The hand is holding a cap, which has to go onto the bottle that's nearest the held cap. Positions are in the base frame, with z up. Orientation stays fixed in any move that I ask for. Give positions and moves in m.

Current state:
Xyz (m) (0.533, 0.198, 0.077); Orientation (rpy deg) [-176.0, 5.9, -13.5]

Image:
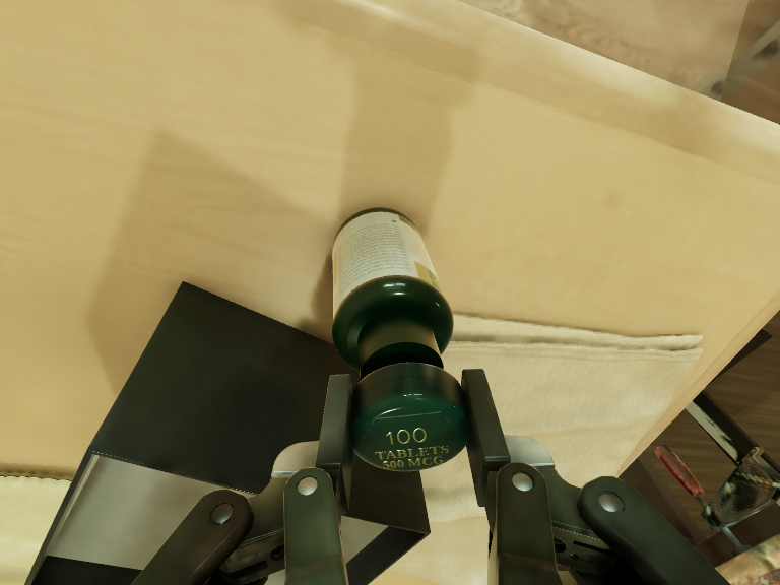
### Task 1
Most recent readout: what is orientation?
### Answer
[-176.0, 5.9, -13.5]
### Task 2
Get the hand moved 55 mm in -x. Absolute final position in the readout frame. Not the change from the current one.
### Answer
(0.478, 0.198, 0.077)
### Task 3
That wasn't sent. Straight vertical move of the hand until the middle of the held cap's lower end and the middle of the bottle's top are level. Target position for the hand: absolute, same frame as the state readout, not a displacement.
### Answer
(0.533, 0.198, 0.067)
